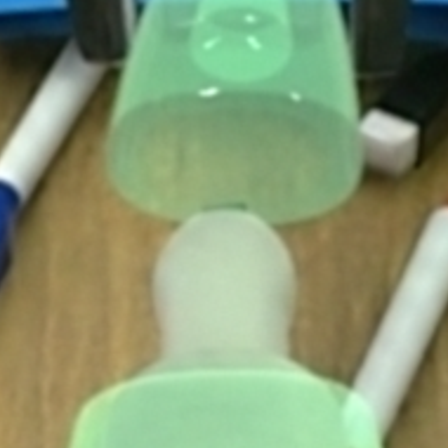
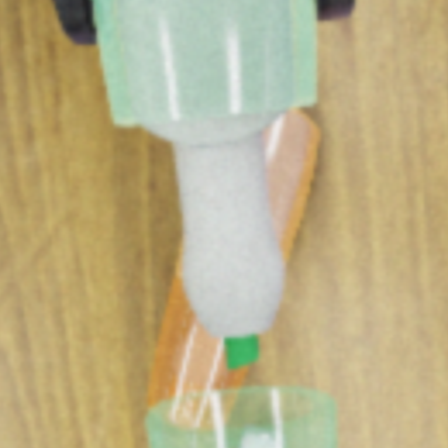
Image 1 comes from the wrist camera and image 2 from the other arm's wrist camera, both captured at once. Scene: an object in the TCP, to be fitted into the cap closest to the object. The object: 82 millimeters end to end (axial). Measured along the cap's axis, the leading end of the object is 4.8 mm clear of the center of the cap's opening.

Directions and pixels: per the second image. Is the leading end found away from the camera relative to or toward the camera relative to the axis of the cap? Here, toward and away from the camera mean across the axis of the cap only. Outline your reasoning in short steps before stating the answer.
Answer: The second image: leading end at (243, 369), cap at (240, 409)
The first image: leading end at (225, 204), cap at (233, 160)
Let g be the gap along the axis, d the offset away from the second image's camera, and s the offset to the right in the second image
s ≈ 0.8 mm
In the second image it looks 5.2 mm out along the axis: 0.91 g + 0.41 d = 5.2
In the first image it looks 4.2 mm out along the axis: 0.49 g + 0.86 d + 0.11 s = 4.2
Solving: g = 4.8 mm, d = 2.1 mm
Final answer: away
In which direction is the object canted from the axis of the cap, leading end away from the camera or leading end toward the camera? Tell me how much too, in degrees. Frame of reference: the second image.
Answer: toward, 4°
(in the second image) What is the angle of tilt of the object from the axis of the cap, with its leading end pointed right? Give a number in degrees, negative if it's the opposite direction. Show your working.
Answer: Leading end at (243, 369)
30 mm back along its center line: (218, 139)
If it were straight, that would be at (226, 141)
The difference has a component of 7.5 px left
At about 8.19 px/mm, that's 7.5 / 8.19 = 0.9 mm
Its rear end leans asin(0.9 / 30) = 2° that way, so its leading end points right
Final answer: 2
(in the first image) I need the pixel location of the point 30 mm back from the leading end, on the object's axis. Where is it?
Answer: (224, 409)
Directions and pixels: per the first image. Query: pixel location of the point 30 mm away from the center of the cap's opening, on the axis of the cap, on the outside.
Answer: (222, 337)
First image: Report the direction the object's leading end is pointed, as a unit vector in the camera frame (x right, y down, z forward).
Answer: [-0.01, -0.68, 0.73]
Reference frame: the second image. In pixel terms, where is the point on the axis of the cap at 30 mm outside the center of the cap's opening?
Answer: (222, 183)
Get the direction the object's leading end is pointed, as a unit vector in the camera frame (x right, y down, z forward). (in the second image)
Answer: [0.08, 0.93, 0.35]
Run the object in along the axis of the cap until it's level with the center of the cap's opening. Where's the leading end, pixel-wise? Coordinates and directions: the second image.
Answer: (246, 402)
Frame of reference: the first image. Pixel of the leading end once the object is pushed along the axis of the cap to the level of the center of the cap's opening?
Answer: (226, 179)
